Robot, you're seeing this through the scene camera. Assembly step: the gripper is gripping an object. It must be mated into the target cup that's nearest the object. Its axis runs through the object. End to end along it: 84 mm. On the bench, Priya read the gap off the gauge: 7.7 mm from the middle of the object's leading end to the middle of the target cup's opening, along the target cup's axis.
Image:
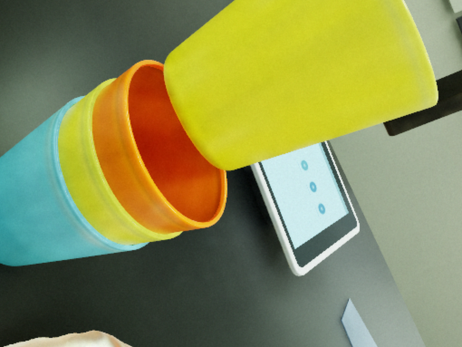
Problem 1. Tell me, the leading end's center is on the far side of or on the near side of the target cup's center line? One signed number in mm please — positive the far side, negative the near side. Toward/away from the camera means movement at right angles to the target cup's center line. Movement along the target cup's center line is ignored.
4.4

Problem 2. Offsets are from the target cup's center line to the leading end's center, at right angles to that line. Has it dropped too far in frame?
No

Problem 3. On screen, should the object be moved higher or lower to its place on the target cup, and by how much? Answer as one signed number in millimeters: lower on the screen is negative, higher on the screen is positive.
-8.0 mm

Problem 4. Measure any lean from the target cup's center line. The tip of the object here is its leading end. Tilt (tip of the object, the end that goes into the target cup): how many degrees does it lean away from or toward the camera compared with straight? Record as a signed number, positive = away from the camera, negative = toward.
-9°
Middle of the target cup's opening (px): (182, 141)
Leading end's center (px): (193, 116)
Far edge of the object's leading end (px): (206, 112)
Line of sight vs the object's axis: 76°
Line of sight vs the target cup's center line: 64°
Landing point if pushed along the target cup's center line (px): (178, 122)
